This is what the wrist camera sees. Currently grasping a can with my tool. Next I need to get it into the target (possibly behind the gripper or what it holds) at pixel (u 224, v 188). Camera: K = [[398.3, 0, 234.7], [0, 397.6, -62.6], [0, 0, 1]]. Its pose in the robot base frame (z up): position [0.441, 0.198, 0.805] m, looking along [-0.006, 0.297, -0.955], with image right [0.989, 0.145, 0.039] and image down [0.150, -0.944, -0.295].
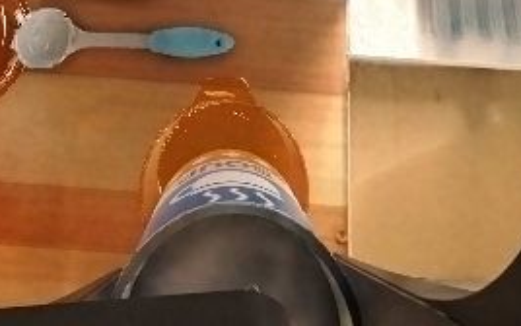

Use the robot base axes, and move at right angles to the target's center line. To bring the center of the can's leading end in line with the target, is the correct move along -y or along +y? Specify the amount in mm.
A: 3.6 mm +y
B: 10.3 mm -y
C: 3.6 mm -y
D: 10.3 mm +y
D

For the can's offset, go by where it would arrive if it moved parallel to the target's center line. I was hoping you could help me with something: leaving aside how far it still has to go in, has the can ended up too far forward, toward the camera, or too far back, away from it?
back

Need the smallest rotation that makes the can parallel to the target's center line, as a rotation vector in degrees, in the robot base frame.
[1, 0, 0]

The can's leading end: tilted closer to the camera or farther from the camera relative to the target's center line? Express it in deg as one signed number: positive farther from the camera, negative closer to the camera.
+1

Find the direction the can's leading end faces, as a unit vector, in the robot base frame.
[0.00, -0.01, -1.00]

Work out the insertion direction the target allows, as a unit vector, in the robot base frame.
[0.00, 0.00, -1.00]

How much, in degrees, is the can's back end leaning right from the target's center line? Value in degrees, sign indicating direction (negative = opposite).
0

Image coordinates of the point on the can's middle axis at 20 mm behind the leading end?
[228, 253]

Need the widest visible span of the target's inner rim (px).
184

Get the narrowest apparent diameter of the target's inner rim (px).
161

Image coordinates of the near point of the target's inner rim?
[220, 101]

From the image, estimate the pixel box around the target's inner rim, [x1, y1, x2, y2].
[143, 101, 303, 285]

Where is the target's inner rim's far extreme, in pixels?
[229, 287]

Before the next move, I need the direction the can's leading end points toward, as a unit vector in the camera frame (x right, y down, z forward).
[-0.04, 0.31, 0.95]

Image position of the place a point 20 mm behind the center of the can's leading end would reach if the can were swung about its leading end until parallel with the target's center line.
[228, 254]

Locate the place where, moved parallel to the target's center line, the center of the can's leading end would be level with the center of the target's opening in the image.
[226, 213]
